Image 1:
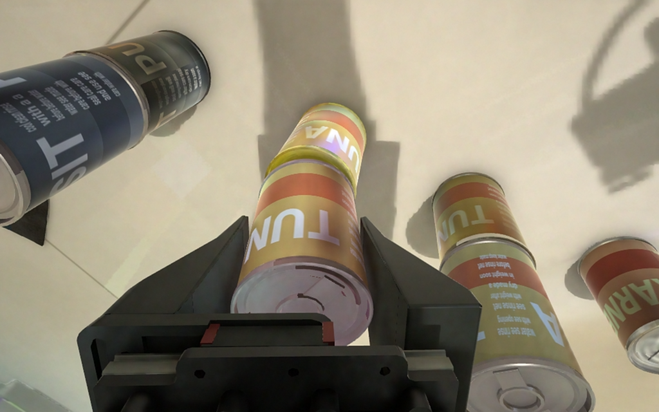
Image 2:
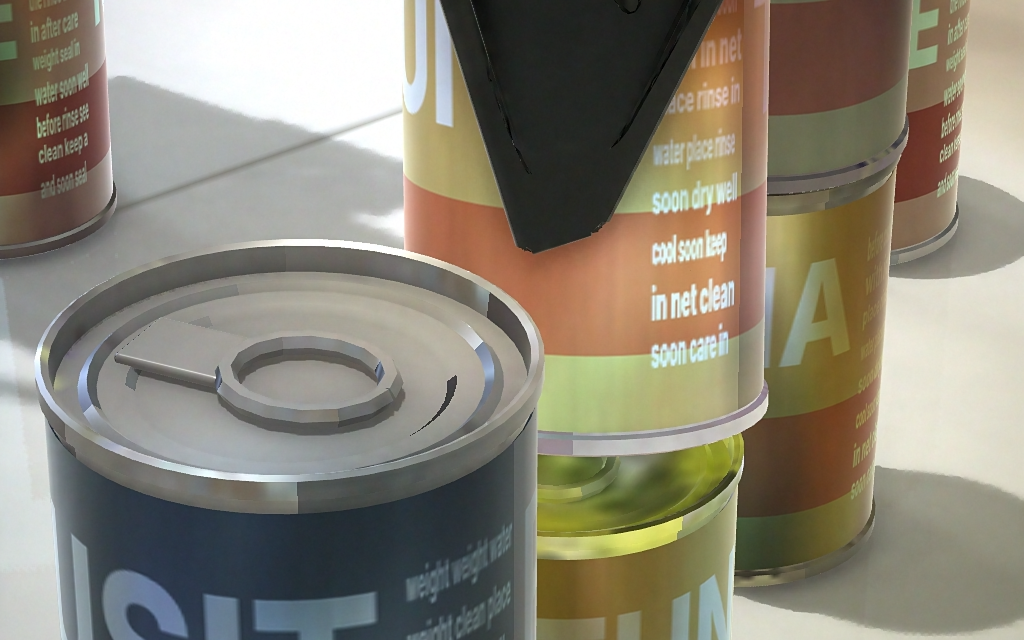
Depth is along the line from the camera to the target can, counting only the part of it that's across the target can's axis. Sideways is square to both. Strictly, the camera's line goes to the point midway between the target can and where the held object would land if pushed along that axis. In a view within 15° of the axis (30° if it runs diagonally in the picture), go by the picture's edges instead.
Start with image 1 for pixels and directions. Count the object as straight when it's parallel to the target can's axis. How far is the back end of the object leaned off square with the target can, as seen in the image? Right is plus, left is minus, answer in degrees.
11°
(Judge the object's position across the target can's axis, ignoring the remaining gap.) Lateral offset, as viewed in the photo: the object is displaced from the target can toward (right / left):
Right
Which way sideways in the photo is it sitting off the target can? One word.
right
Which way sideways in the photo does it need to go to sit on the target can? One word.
left
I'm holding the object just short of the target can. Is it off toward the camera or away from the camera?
It's off away from the camera.
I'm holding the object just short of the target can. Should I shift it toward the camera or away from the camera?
I should shift it toward the camera.
